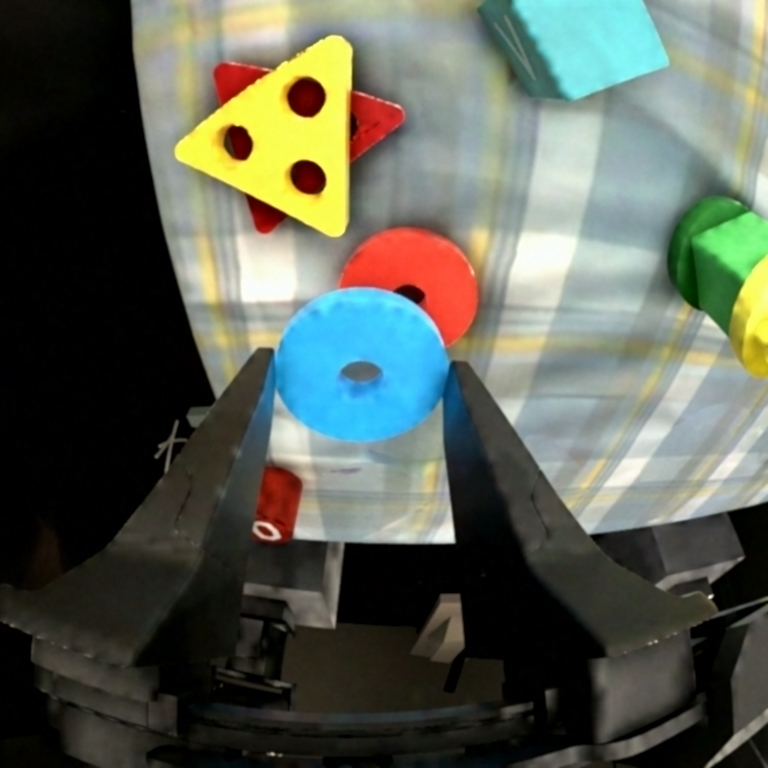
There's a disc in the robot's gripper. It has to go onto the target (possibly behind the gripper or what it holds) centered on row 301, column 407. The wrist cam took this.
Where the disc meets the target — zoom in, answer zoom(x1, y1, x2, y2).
zoom(170, 190, 510, 530)
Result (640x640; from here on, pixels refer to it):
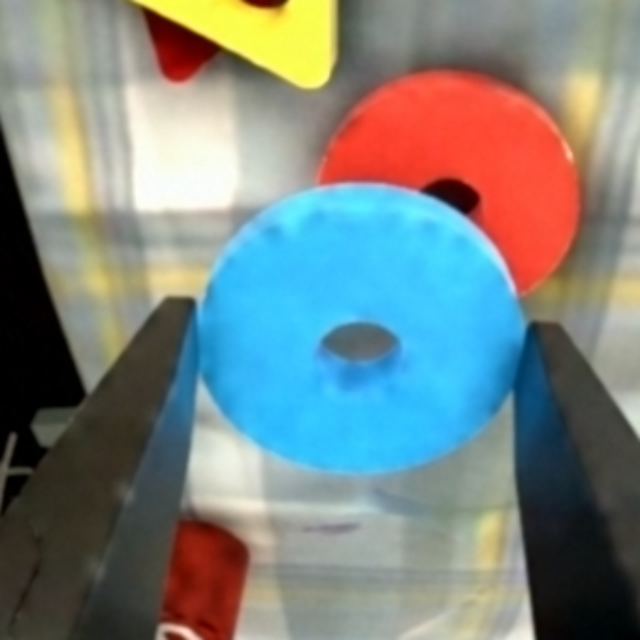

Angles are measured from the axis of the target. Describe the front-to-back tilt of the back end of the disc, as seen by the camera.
Leaning toward the camera

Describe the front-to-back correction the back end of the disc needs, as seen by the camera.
Leaning away from the camera

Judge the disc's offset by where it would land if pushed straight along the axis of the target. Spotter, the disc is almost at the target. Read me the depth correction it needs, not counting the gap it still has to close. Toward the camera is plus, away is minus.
+4.6 mm

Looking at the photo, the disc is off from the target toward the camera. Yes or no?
No

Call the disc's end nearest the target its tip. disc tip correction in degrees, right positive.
5.4

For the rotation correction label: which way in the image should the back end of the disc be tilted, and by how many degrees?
Left, 5.4°

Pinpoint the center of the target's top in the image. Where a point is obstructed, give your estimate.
[447, 210]

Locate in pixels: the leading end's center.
[359, 326]

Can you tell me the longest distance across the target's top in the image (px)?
264

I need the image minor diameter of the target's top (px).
228

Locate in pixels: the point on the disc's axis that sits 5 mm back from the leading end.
[359, 347]

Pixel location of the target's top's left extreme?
[314, 200]

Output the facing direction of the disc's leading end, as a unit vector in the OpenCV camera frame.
[-0.05, -0.61, 0.79]

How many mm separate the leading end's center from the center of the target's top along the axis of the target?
27.0 mm

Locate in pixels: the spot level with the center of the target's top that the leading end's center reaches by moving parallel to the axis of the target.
[374, 228]
